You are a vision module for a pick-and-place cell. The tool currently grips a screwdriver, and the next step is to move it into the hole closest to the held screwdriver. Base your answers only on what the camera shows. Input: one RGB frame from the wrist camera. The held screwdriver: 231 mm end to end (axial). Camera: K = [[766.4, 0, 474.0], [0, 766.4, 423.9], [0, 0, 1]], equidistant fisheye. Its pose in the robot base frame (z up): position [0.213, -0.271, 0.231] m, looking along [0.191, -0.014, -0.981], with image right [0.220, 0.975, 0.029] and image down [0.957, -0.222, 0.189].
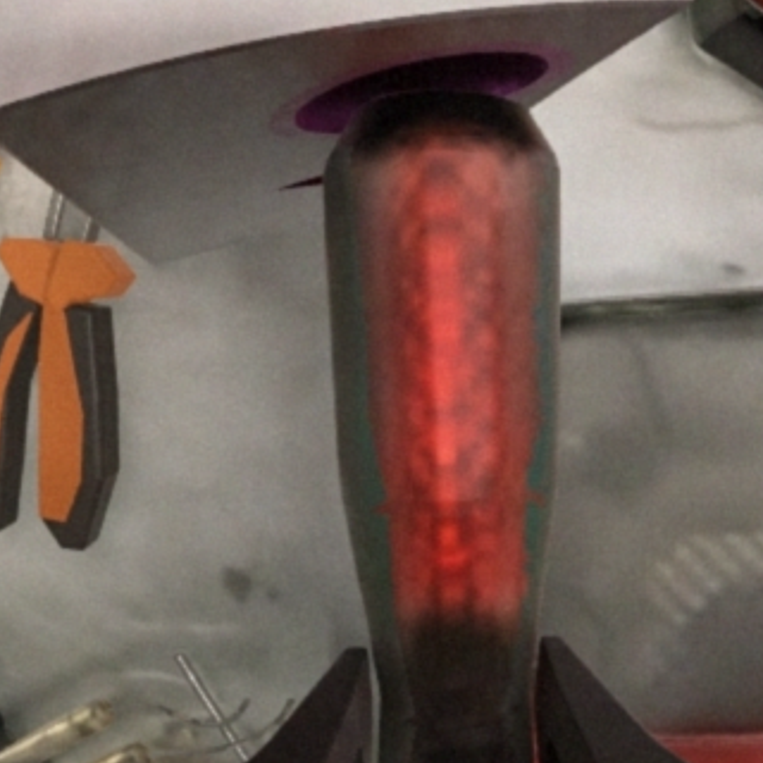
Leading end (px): (437, 105)
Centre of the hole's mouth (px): (421, 94)
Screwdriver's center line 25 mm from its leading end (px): (448, 296)
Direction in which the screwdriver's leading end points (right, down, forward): [-0.06, -0.99, -0.13]
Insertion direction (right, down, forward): [-0.22, -0.96, -0.19]
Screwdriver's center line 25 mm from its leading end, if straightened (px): (480, 291)
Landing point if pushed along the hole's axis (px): (434, 91)
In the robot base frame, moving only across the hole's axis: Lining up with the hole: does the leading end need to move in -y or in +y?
-y
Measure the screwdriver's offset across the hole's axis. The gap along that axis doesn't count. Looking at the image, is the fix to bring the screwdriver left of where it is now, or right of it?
The fix is to bring it left.
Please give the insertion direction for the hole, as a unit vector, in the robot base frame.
[-1.00, 0.00, 0.00]
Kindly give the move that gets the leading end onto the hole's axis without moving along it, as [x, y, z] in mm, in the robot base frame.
[0.0, -1.7, -0.4]
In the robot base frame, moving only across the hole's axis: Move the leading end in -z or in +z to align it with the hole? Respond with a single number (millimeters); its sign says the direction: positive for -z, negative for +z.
0.4
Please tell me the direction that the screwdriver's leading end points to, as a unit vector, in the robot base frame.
[-0.98, 0.16, -0.06]
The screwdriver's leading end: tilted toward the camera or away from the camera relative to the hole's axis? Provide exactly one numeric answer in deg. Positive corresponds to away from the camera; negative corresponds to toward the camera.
3.5
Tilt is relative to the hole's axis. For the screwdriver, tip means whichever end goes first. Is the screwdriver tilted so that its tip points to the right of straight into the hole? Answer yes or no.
yes
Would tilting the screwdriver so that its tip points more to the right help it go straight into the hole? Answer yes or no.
no
